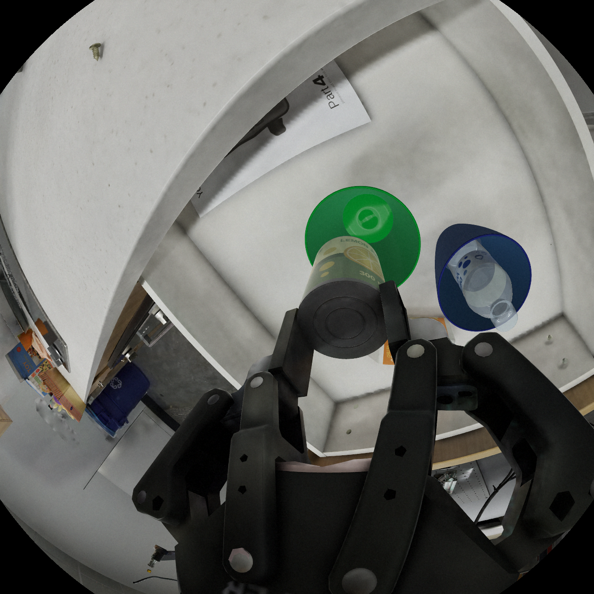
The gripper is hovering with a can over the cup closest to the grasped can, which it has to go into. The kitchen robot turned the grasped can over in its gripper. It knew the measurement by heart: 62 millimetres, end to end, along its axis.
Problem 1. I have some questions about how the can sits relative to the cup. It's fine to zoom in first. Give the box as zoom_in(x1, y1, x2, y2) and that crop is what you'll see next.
zoom_in(230, 110, 480, 360)
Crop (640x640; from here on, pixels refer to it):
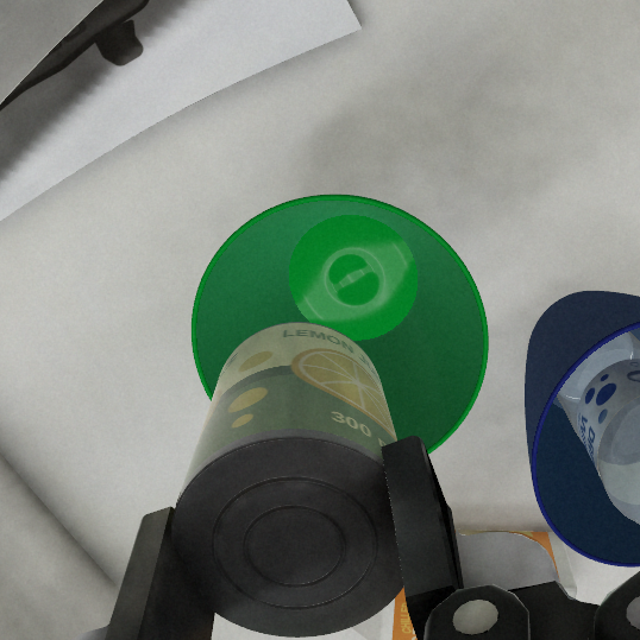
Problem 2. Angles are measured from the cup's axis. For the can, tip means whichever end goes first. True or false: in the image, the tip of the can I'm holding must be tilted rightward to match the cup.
True
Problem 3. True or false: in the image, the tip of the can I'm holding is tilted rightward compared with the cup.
False
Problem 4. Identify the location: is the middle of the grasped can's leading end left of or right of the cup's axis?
left
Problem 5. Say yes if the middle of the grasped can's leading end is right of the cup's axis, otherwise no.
no
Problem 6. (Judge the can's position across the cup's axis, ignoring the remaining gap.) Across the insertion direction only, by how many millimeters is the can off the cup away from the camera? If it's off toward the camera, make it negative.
+13.9 mm
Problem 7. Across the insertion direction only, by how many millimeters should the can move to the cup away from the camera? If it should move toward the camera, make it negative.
-13.9 mm
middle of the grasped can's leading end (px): (299, 400)
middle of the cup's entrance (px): (337, 347)
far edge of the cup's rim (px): (301, 468)
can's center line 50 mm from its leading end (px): (296, 510)
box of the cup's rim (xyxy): [195, 201, 483, 474]
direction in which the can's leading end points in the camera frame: [0.19, -0.52, 0.84]
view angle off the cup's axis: 20 degrees
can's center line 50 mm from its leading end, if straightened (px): (262, 508)
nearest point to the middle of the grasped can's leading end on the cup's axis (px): (335, 357)
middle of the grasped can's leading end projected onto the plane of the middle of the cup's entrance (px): (303, 388)
